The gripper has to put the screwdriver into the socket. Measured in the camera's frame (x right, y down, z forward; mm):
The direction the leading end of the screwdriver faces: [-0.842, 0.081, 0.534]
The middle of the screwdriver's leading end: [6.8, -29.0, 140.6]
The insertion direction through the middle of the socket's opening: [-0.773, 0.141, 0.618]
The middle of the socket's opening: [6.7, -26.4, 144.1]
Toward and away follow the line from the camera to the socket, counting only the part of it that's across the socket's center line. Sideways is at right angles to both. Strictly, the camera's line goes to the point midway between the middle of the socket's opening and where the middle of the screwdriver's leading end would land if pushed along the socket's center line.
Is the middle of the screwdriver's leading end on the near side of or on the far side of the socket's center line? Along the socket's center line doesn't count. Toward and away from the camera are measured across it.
near side

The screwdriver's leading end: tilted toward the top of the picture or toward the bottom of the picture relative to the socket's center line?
up

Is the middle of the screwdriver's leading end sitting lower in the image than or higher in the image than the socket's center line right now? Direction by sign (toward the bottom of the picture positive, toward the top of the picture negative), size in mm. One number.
-3.0

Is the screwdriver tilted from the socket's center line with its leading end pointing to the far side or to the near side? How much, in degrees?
near side, 5°
